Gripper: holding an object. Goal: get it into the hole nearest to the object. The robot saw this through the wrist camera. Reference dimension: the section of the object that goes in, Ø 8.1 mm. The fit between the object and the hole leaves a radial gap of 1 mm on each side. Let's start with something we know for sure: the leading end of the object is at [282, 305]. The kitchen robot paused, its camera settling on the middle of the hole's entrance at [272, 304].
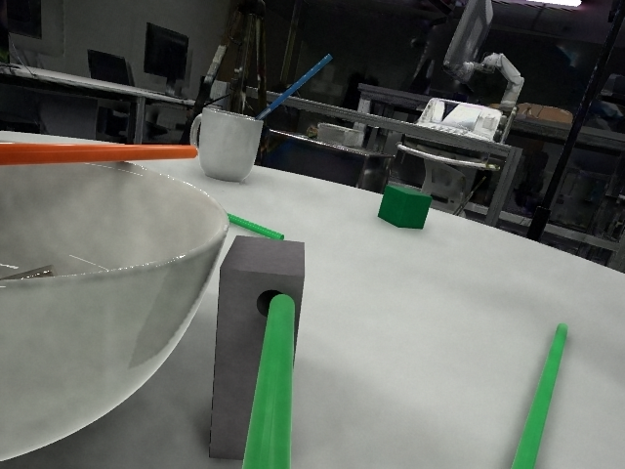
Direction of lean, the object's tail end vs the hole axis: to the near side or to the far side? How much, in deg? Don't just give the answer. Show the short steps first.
If it were straight, the object would be seen about 27° from end-on
It's seen about 24° from end-on
Its tail end leans 27 - 24 = 3° to the near side, so its leading end points to the far side
=> 3° to the near side
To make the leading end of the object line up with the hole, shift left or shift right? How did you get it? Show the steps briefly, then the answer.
Leading end at [282, 305], hole at [272, 304]
Gap along the axis ≈ 0.5 mm
Pushed straight in, it lands at [282, 305]
Its miss has a component of 10.2 px right
Scale that way ≈ 3.08 px/mm
Offset = 10.2 / 3.08 = 3.3 mm
=> left
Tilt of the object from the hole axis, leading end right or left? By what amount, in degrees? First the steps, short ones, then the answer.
Leading end at [282, 305]
50 mm back along its center line: [273, 405]
If it were straight, that would be at [271, 414]
The difference has a component of 0.9 px right
At about 4.82 px/mm, that's 0.9 / 4.82 = 0.2 mm
Its tail end leans asin(0.2 / 50) = 0° that way
=> 0°
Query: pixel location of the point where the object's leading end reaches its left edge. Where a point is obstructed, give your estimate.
[269, 304]
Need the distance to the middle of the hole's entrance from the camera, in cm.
13.7 cm
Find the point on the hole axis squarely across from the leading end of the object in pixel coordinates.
[272, 304]
